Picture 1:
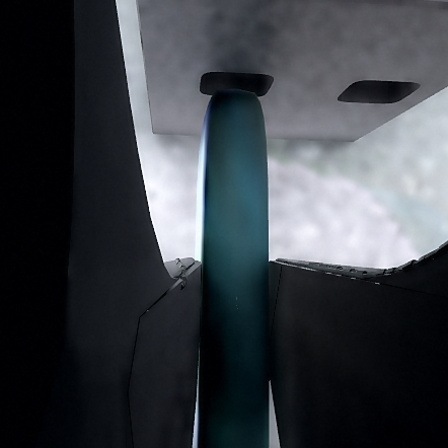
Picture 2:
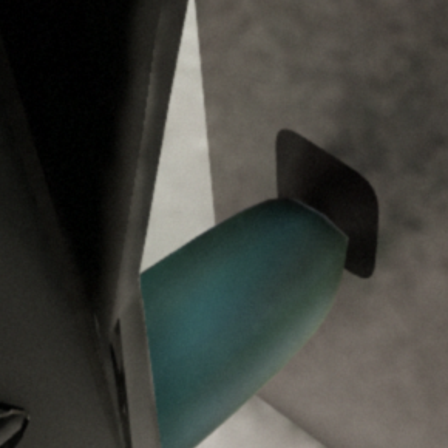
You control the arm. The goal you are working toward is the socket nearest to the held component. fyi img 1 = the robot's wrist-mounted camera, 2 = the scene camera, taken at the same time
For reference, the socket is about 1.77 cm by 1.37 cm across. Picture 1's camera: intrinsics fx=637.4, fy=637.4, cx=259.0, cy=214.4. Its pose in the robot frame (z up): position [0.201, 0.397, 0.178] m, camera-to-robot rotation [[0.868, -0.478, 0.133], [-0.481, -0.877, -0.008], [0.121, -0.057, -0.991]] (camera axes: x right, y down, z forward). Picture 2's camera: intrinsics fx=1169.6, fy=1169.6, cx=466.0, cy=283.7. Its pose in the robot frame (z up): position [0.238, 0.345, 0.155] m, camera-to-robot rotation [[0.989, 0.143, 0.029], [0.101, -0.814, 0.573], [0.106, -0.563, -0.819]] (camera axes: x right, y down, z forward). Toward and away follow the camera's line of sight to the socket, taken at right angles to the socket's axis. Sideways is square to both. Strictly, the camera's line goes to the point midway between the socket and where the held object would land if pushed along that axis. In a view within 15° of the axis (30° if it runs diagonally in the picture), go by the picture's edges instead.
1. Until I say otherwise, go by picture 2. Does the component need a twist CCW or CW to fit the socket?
It needs a 4° twist CCW.
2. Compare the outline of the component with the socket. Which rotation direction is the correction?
Counterclockwise
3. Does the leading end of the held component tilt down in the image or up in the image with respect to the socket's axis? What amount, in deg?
down, 5°
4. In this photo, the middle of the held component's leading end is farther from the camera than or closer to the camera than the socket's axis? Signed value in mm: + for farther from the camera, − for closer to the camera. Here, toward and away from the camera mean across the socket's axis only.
+5.4
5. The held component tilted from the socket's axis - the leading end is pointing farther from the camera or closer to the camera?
farther
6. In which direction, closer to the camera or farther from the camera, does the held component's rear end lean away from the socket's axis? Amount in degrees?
closer, 9°
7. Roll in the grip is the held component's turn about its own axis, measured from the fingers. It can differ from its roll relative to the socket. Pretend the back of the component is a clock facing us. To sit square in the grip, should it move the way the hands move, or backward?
It should move backward, 6°.
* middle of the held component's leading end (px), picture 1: [232, 96]
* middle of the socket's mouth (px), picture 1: [235, 85]
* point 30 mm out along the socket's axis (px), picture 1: [232, 240]
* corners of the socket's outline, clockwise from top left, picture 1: [202, 70], [278, 74], [263, 98], [197, 94]
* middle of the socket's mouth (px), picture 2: [326, 206]
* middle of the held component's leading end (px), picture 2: [320, 243]
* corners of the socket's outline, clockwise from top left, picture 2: [275, 117], [382, 188], [372, 288], [276, 222]
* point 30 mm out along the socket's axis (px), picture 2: [117, 402]
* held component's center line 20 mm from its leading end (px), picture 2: [190, 345]
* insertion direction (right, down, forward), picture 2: [0.58, -0.63, 0.51]
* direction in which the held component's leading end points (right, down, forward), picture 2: [0.56, -0.52, 0.64]
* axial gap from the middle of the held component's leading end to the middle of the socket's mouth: 0.6 mm
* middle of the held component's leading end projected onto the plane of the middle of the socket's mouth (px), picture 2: [324, 239]
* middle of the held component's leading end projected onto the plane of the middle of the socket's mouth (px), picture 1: [232, 93]
